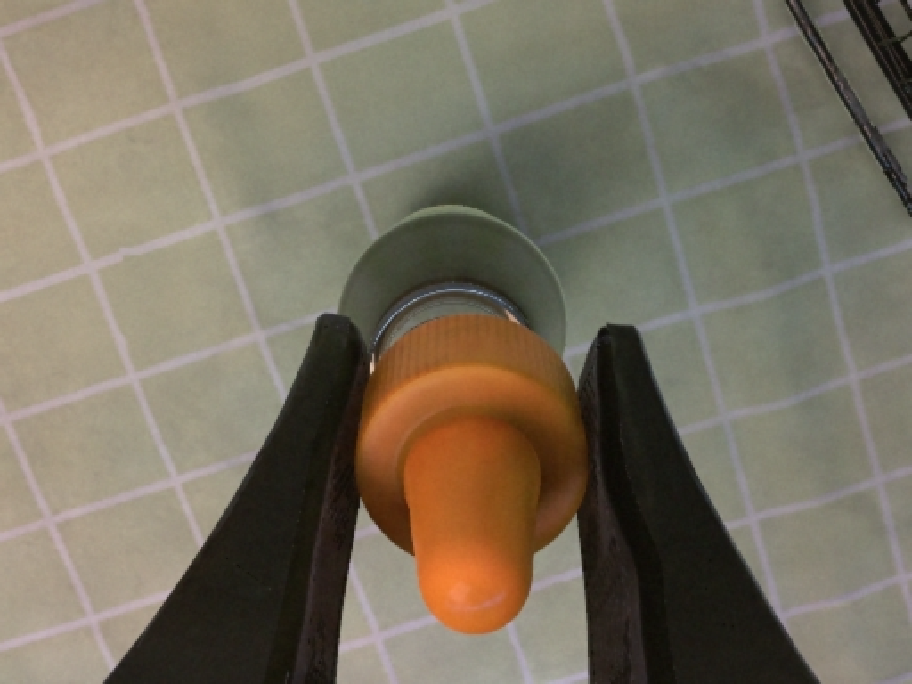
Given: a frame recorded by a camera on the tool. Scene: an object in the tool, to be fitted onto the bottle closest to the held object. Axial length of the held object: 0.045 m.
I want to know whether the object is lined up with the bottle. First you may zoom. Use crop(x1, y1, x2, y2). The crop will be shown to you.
crop(190, 214, 660, 684)
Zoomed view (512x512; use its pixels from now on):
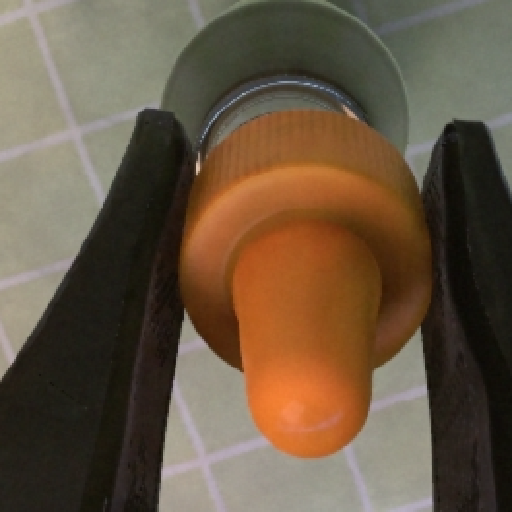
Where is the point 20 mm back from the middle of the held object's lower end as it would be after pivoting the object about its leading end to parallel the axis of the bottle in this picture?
(309, 263)
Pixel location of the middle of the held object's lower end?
(304, 217)
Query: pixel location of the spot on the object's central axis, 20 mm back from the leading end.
(306, 291)
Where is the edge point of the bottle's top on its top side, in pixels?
(286, 96)
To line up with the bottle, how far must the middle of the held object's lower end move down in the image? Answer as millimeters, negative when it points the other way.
0.1
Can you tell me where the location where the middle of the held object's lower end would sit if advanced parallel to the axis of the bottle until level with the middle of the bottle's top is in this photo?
(299, 173)
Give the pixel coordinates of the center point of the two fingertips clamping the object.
(307, 157)
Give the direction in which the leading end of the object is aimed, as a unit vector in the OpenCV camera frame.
[0.00, -0.34, 0.94]
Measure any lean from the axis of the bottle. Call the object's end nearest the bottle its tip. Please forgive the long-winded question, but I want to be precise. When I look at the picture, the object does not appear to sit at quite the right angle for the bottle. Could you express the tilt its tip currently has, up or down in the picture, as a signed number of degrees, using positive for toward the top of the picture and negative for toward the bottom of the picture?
+10°
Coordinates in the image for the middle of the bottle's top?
(287, 174)
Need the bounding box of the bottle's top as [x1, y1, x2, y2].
[208, 96, 365, 250]
